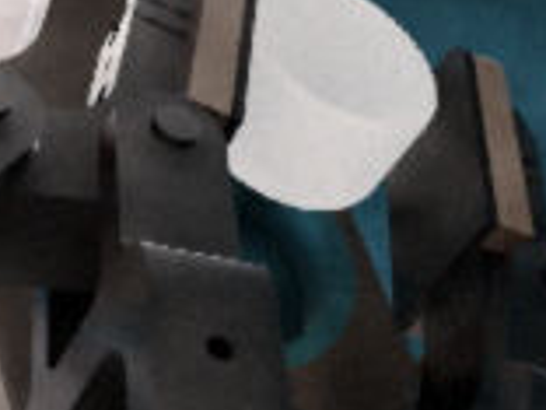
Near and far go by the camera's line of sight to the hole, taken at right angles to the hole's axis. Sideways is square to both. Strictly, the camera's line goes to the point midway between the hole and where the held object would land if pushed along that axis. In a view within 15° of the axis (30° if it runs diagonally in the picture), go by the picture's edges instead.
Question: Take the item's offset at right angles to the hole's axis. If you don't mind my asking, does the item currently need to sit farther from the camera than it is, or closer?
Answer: closer

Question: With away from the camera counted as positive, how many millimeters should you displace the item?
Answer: -3.1 mm

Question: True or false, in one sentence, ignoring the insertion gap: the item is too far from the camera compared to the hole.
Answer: True, it is too far from the camera.

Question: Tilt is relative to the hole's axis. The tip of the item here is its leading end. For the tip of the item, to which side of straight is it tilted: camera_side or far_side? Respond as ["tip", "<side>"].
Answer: ["tip", "camera_side"]

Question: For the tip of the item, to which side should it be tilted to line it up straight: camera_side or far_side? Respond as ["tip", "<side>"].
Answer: ["tip", "far_side"]

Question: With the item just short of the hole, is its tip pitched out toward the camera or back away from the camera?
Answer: Out toward the camera

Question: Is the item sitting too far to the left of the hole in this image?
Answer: Yes

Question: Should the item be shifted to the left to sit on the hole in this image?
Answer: No
